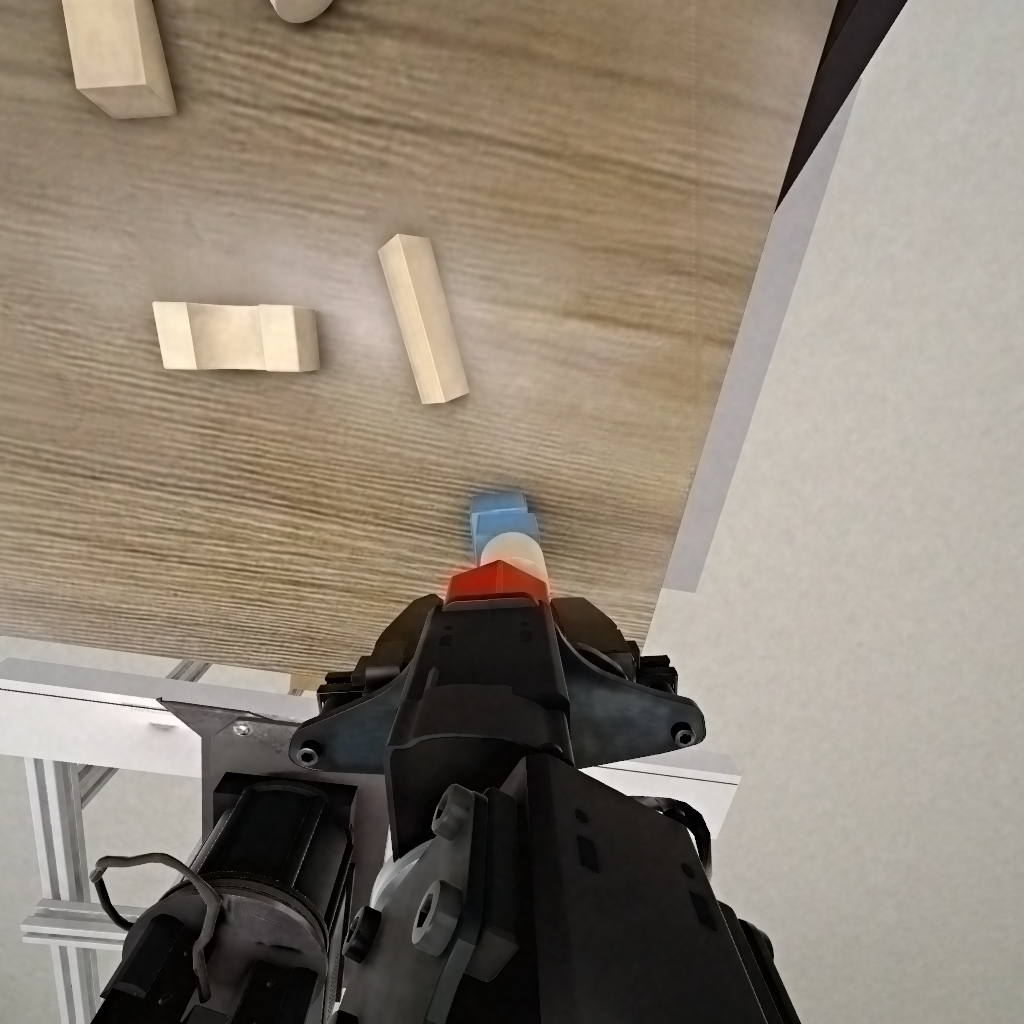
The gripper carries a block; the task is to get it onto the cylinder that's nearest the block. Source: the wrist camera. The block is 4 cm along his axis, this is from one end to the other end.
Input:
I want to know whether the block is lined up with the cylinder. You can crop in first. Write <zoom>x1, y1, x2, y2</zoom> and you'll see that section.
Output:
<zoom>390, 520, 570, 700</zoom>
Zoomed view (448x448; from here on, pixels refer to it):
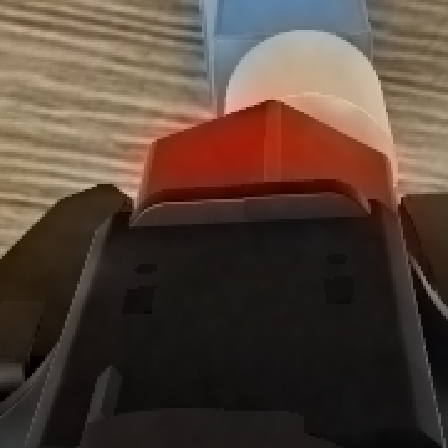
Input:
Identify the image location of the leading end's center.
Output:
(275, 209)
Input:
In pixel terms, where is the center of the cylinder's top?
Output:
(309, 176)
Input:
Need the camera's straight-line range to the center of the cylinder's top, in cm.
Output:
20.6 cm
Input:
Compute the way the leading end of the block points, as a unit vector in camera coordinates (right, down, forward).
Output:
[-0.02, -0.32, 0.95]
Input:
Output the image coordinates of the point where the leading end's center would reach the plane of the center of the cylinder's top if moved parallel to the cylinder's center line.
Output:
(275, 203)
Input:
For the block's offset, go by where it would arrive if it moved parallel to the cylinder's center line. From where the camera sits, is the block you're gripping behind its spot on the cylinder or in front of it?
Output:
Behind
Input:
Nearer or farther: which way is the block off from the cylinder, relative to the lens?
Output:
Farther
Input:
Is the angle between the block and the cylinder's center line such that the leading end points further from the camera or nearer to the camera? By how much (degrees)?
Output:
1 degree nearer
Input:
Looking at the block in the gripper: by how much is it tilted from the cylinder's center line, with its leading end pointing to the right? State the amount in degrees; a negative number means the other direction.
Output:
1
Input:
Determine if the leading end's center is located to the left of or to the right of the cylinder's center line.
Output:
Left
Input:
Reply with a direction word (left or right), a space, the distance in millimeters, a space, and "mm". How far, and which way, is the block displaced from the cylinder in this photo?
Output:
left 5.7 mm
